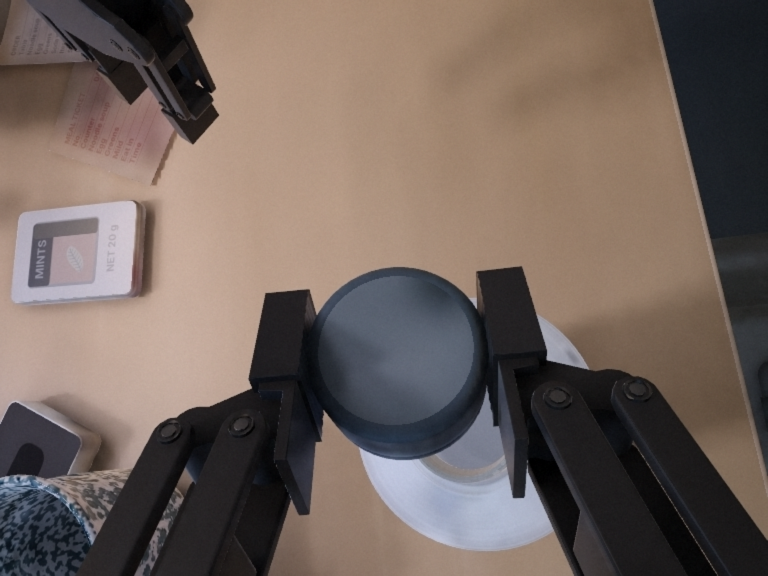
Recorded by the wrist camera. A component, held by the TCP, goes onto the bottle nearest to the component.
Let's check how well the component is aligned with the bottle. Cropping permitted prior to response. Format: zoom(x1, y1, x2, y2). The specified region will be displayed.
zoom(310, 220, 650, 560)
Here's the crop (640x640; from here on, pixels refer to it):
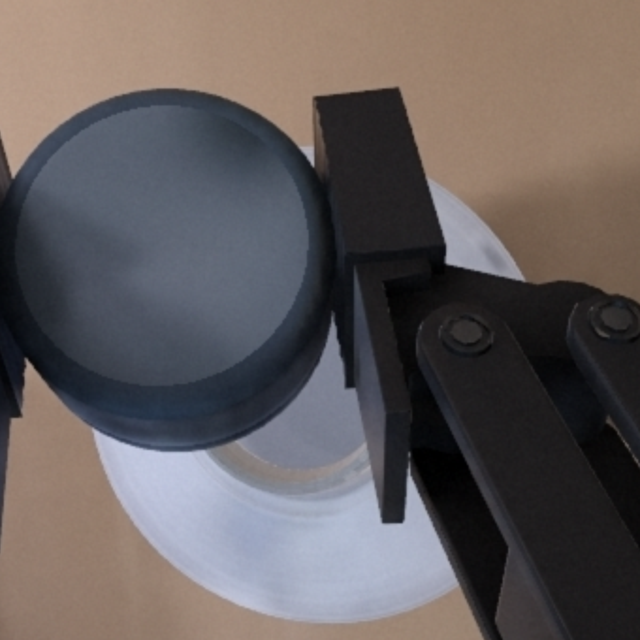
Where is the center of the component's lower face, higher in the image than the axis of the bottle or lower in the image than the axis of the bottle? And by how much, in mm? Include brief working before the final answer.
Leading end at (177, 295), bottle at (286, 380)
Gap along the axis ≈ 17.4 mm
Pushed straight on, it lands at (204, 302)
Its miss has a component of 78.3 px up in the image
Scale that way ≈ 8.98 px/mm
Offset = 78.3 / 8.98 = 8.7 mm
=> Higher, 8.7 mm
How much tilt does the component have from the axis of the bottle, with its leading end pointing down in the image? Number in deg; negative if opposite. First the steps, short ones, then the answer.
Leading end at (177, 295)
10 mm back along its center line: (167, 265)
If it were straight, that would be at (157, 289)
The difference has a component of 24.6 px up in the image
At about 10.97 px/mm, that's 24.6 / 10.97 = 2.2 mm
Its back end leans asin(2.2 / 10) = 13° that way, so its leading end points down in the image
=> 13
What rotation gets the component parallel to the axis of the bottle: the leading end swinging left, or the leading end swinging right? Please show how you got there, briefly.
Leading end at (177, 295)
10 mm back along its center line: (167, 265)
If it were straight, that would be at (157, 289)
The difference has a component of 10.1 px right
At about 10.7 px/mm, that's 10.1 / 10.7 = 0.9 mm
Its back end leans asin(0.9 / 10) = 5° that way, so its leading end points left
=> Right
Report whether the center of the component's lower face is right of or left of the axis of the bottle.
Left
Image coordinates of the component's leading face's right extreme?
(332, 297)
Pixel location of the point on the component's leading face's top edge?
(179, 153)
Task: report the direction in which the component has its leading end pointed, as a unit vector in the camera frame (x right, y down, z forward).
[0.12, 0.41, 0.90]
